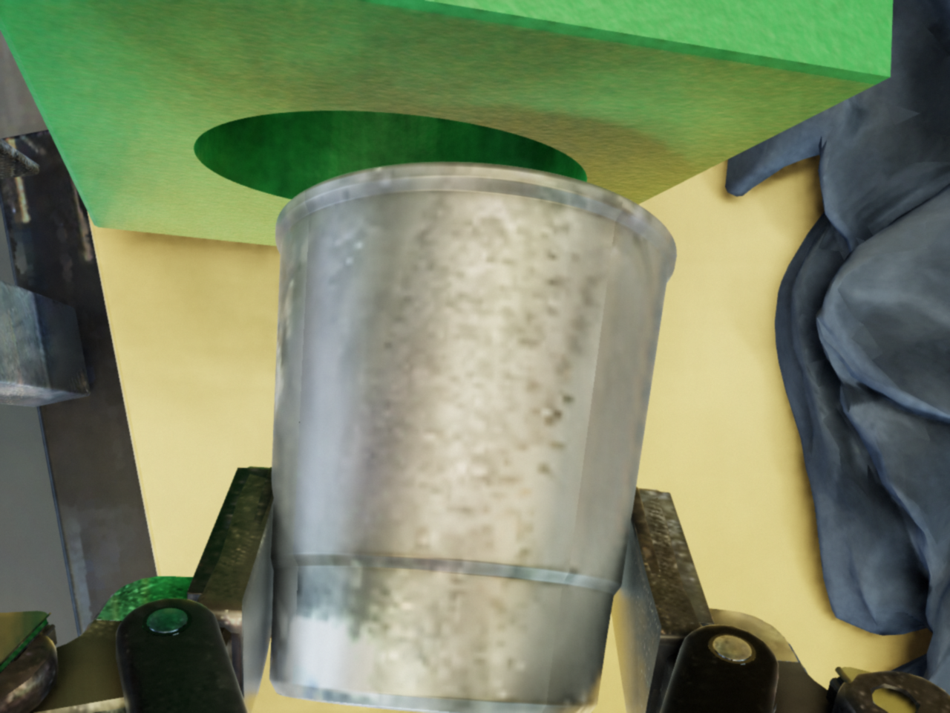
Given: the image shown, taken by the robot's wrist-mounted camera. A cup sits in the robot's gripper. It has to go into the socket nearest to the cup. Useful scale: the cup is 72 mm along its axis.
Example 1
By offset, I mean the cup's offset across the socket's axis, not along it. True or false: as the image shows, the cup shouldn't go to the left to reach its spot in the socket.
False
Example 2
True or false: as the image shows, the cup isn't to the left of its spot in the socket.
True
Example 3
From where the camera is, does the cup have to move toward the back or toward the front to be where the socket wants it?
back
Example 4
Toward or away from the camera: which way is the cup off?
Toward the camera
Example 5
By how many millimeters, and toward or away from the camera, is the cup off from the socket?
10 mm toward the camera.
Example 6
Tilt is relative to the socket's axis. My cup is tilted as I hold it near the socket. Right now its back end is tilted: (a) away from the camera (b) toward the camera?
b
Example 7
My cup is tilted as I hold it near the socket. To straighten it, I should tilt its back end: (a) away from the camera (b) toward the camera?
a
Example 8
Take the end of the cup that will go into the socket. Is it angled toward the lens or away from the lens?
Away from the lens
